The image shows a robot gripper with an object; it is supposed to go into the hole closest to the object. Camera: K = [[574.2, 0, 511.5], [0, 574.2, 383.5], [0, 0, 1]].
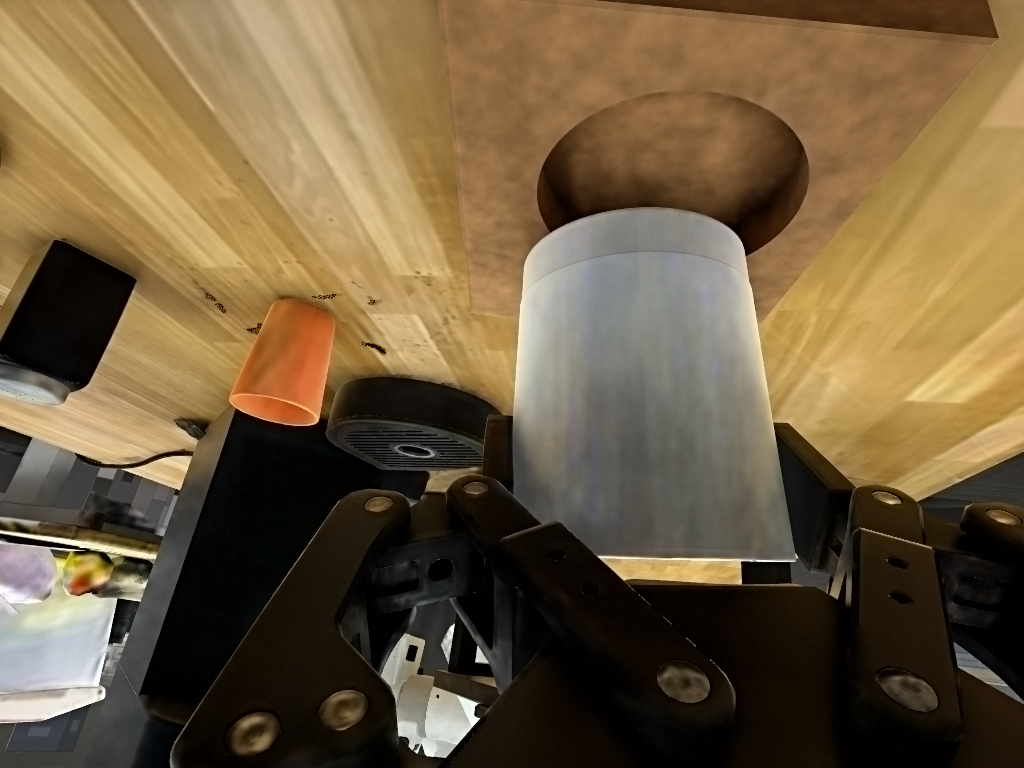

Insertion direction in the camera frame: [0.13, -0.91, 0.39]
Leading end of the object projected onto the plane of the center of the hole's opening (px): [630, 252]
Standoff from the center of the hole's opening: 5 mm
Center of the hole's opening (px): [664, 202]
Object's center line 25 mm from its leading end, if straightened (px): [626, 340]
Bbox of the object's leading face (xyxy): [524, 204, 744, 310]
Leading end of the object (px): [630, 266]

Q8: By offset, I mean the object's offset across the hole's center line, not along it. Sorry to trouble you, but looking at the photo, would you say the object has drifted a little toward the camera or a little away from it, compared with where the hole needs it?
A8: away

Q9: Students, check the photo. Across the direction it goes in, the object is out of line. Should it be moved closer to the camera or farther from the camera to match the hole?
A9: Closer
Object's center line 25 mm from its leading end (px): [633, 344]

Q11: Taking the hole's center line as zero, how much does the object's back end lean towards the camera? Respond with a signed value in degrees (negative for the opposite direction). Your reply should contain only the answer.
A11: -7

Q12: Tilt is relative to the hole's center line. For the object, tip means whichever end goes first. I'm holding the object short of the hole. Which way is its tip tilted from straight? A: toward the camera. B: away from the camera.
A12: A
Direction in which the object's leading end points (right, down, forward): [0.02, -0.96, 0.29]
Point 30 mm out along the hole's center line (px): [662, 298]
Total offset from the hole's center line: 23 mm
